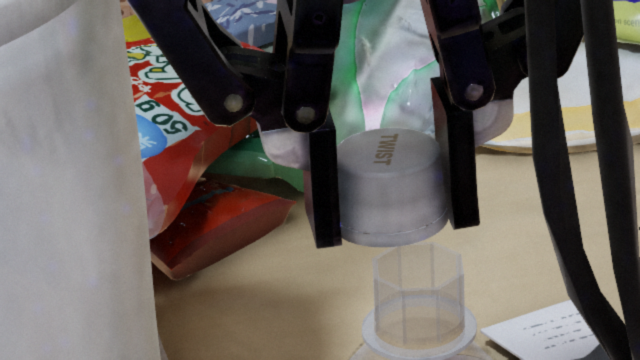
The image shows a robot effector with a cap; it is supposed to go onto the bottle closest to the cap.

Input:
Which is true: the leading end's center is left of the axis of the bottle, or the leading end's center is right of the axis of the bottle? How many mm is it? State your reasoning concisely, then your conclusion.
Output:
Leading end at (390, 219), bottle at (417, 265)
Gap along the axis ≈ 13.8 mm
Pushed straight on, it lands at (392, 261)
Its miss has a component of 25.5 px left
Scale that way ≈ 3.6 px/mm
Offset = 25.5 / 3.6 = 7.1 mm
Answer: left, 7.1 mm

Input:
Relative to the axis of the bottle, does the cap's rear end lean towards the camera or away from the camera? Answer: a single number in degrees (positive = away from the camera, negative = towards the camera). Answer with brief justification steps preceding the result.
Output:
Leading end at (390, 219)
20 mm back along its center line: (385, 154)
If it were straight, that would be at (388, 156)
The difference has a component of 2.1 px away from the camera
At about 1.81 px/mm, that's 2.1 / 1.81 = 1.2 mm
Its rear end leans asin(1.2 / 20) = 3° that way, so its leading end points towards the camera
Answer: 3

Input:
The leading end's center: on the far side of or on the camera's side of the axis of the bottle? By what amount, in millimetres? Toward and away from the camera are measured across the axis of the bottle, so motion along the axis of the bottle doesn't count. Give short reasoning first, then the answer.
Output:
Leading end at (390, 219), bottle at (417, 265)
Gap along the axis ≈ 13.8 mm
Pushed straight on, it lands at (392, 261)
Its miss has a component of 4.7 px away from the camera
Scale that way ≈ 1.92 px/mm
Offset = 4.7 / 1.92 = 2.4 mm
Answer: far side, 2.4 mm

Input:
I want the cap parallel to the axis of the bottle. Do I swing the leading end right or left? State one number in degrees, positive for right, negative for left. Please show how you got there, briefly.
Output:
Leading end at (390, 219)
20 mm back along its center line: (385, 154)
If it were straight, that would be at (388, 156)
The difference has a component of 2.8 px left
At about 3.69 px/mm, that's 2.8 / 3.69 = 0.8 mm
Its rear end leans asin(0.8 / 20) = 2° that way, so its leading end points right
Answer: -2

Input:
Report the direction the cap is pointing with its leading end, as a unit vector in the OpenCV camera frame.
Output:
[0.08, 0.89, 0.45]

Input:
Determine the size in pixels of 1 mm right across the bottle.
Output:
3.6
